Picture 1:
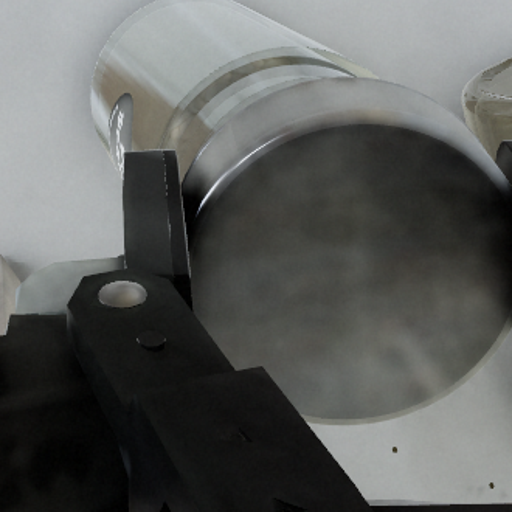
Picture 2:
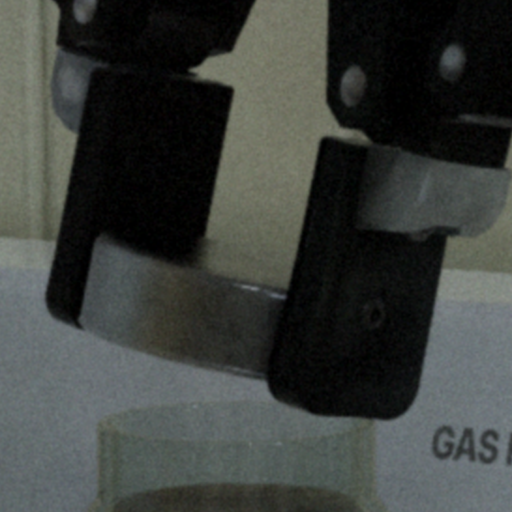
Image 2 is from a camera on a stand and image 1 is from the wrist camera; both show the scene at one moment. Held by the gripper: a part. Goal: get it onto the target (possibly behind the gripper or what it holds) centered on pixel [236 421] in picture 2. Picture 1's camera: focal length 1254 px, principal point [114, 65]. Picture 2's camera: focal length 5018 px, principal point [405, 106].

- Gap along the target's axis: 9.4 mm
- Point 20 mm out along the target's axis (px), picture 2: [235, 279]
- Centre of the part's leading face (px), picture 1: [336, 231]
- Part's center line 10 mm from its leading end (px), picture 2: [249, 284]
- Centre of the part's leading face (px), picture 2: [235, 353]
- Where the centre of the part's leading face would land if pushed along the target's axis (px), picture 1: [315, 212]
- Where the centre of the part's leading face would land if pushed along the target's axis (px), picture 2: [236, 420]
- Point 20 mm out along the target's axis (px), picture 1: [359, 255]
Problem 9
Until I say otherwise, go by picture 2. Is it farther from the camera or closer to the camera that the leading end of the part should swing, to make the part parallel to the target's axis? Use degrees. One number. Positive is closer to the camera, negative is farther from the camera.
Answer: 0
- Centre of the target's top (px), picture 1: [313, 211]
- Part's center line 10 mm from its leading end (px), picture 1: [350, 266]
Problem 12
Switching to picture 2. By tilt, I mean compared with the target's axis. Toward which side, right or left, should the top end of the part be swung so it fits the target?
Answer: left
